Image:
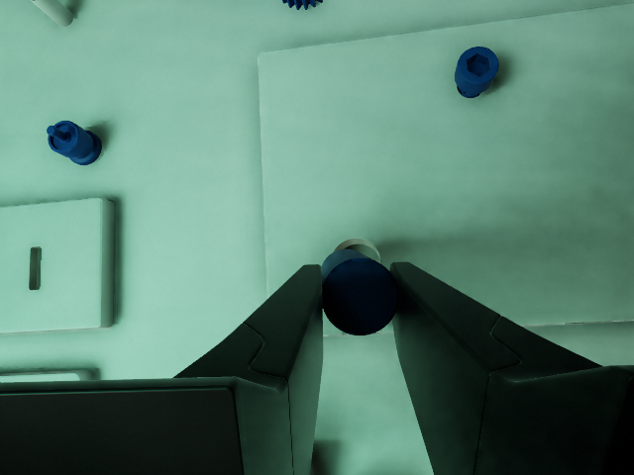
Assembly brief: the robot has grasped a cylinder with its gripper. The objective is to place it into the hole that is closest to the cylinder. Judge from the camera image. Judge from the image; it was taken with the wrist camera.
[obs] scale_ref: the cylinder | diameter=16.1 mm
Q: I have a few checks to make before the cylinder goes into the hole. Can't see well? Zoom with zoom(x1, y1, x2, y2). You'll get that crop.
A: zoom(260, 190, 420, 350)
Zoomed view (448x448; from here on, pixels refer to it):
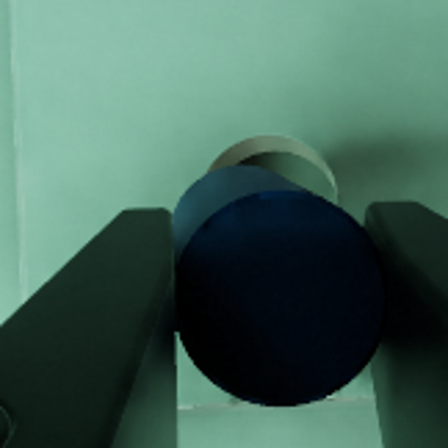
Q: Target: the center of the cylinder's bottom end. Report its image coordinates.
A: (241, 237)
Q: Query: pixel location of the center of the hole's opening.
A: (268, 204)
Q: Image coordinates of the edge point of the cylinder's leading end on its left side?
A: (168, 239)
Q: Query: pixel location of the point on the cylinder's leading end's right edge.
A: (315, 236)
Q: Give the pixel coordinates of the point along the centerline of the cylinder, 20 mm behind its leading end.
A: (254, 257)
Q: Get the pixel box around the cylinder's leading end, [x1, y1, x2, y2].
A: [168, 164, 314, 310]
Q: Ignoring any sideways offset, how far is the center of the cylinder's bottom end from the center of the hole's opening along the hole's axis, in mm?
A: Can't tell exactly from nearly end-on: about 12 to 29 mm. A look from the side would help.
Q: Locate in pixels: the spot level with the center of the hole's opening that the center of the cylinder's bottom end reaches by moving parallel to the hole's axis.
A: (252, 246)
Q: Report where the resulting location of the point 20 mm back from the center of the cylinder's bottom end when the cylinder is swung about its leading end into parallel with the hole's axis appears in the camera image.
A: (223, 223)
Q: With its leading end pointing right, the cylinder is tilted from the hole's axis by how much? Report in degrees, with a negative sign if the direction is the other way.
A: -8.2
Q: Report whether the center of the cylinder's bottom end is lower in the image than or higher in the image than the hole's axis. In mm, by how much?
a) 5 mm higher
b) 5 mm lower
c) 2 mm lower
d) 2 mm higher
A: b
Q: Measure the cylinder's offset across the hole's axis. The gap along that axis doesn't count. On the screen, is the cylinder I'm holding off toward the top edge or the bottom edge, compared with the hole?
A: bottom
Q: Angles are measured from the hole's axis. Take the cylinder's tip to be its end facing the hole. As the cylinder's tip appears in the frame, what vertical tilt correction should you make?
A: Tip tilted down
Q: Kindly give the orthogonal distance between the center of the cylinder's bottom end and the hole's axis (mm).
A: 5
